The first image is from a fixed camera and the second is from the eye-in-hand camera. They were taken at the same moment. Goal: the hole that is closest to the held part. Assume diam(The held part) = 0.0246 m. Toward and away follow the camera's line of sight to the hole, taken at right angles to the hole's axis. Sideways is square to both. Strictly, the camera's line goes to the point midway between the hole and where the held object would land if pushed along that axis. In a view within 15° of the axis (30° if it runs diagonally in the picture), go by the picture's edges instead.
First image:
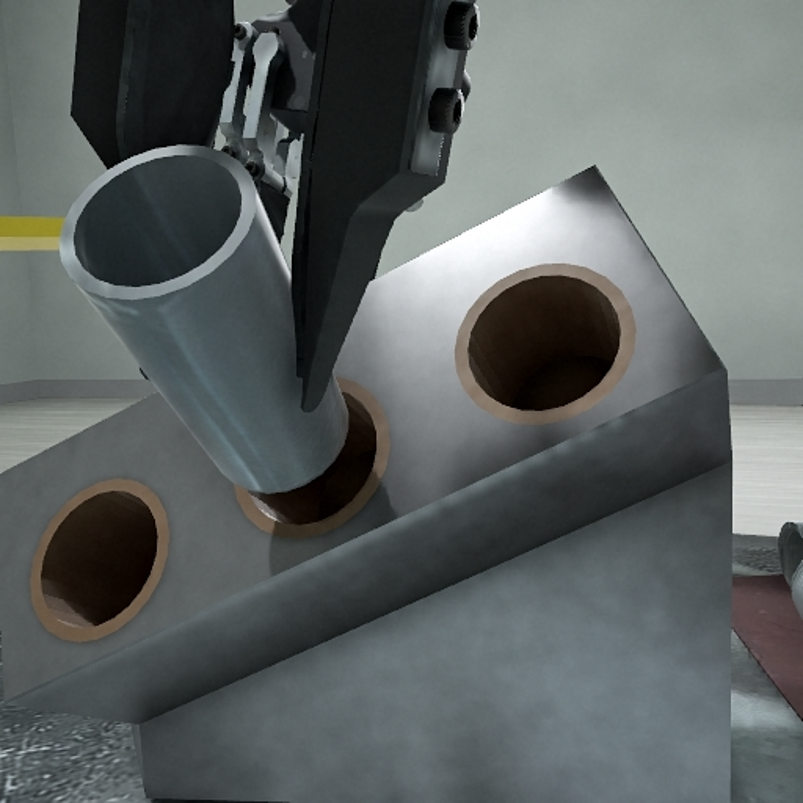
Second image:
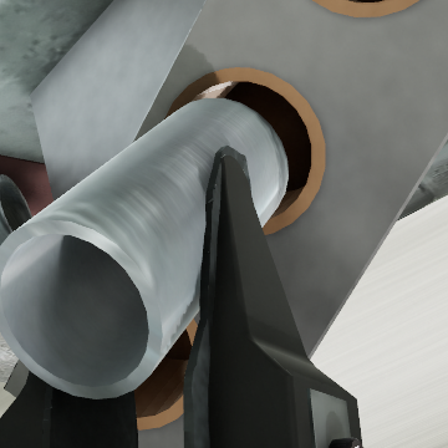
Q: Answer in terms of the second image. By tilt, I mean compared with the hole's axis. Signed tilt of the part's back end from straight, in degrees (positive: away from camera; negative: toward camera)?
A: +11°

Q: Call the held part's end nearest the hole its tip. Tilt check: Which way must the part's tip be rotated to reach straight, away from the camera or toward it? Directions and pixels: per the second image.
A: The tip must be rotated 11° away from the camera.

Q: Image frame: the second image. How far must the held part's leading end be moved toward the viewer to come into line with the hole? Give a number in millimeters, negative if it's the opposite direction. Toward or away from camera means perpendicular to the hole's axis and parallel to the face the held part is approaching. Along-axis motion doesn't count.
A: 0.4
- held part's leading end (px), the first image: [279, 428]
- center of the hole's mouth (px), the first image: [309, 454]
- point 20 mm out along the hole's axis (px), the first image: [255, 410]
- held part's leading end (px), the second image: [221, 164]
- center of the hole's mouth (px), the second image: [239, 153]
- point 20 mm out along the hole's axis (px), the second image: [211, 170]
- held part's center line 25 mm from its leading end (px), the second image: [163, 221]
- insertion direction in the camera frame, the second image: [0.30, -0.11, 0.95]
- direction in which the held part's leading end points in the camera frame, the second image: [0.39, -0.30, 0.87]
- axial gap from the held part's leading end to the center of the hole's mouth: 12.3 mm
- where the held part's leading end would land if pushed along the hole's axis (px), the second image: [237, 154]
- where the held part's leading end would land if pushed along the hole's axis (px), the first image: [311, 454]
